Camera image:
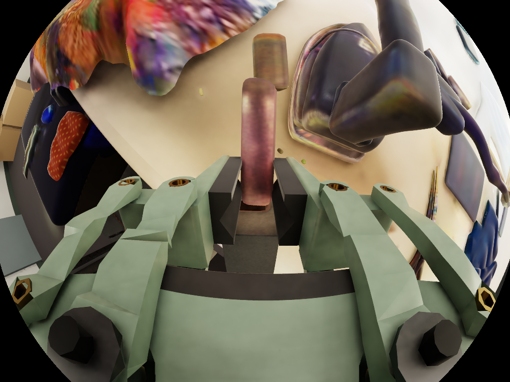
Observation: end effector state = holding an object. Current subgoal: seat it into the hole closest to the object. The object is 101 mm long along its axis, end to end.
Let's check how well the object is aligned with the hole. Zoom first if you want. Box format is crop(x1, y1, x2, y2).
crop(170, 30, 390, 250)
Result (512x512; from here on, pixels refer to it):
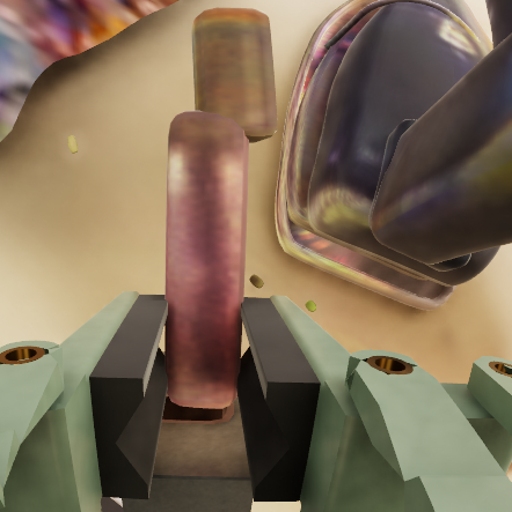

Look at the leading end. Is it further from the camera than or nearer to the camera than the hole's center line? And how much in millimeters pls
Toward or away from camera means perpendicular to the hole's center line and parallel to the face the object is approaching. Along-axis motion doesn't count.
nearer, 12.6 mm

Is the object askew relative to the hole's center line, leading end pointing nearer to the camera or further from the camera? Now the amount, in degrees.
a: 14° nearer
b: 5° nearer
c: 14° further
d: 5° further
a
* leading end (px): (203,406)
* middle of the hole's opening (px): (190,408)
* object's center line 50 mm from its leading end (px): (207,202)
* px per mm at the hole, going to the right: 3.4
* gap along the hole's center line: 10.2 mm
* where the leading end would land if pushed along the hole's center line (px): (202,436)
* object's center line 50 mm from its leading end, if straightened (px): (209,205)
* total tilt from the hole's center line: 14°
